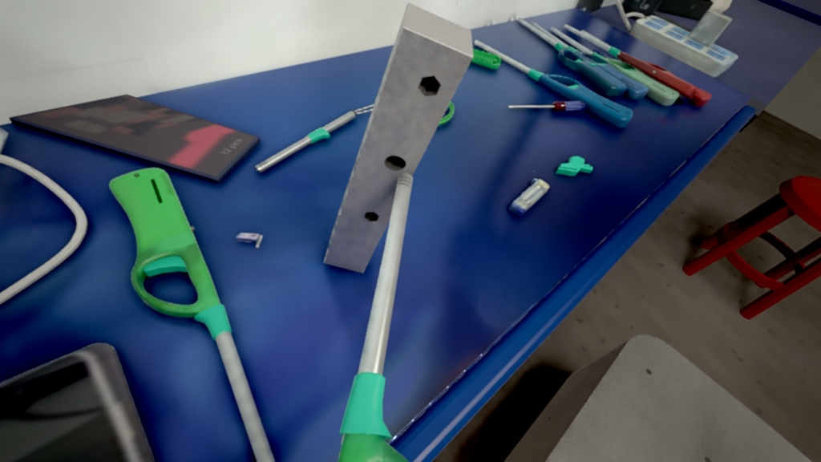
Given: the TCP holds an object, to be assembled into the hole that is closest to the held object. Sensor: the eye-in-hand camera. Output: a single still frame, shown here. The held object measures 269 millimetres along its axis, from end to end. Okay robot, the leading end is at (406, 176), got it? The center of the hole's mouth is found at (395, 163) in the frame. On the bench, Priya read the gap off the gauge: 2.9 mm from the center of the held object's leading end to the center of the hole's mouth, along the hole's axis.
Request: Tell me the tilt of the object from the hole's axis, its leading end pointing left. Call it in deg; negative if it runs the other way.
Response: -1

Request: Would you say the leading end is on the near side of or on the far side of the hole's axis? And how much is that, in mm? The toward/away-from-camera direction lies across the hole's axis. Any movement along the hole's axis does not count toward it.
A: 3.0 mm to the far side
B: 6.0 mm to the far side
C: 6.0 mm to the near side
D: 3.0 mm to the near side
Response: B

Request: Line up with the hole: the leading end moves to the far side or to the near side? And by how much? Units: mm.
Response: 6.0 mm to the near side

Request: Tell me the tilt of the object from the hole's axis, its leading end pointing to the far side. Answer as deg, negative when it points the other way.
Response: -1
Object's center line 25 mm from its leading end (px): (401, 209)
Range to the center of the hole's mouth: 20.1 cm
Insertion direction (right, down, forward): [0.07, -0.77, 0.64]
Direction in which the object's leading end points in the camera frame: [0.09, -0.78, 0.62]
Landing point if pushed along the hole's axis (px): (406, 173)
